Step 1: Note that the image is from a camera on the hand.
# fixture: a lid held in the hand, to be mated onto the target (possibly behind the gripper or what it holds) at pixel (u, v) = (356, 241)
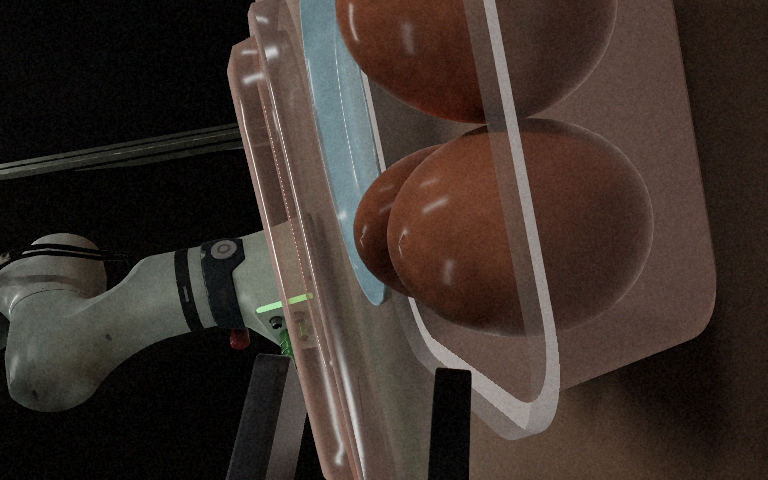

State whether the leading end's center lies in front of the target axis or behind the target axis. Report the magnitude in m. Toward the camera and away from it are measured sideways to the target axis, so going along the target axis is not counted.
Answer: 0.0025 m behind
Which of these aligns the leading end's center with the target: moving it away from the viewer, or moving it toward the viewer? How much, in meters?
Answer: 0.0025 m toward
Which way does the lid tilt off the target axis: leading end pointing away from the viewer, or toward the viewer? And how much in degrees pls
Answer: 1 deg toward
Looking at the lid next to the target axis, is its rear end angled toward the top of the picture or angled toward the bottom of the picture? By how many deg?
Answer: 1 deg down
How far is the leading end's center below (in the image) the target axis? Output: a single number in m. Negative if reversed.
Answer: 0.0003
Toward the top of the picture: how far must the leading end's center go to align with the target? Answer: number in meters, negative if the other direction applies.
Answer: 0.0003
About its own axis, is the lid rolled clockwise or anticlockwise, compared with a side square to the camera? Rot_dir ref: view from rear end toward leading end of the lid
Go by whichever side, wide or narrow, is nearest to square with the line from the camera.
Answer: clockwise
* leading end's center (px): (326, 249)
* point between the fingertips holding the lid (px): (366, 391)
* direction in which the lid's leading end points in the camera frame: [0.96, -0.23, 0.16]
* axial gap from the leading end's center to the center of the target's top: 0.0074 m
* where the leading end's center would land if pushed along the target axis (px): (355, 242)
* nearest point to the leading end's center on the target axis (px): (326, 247)
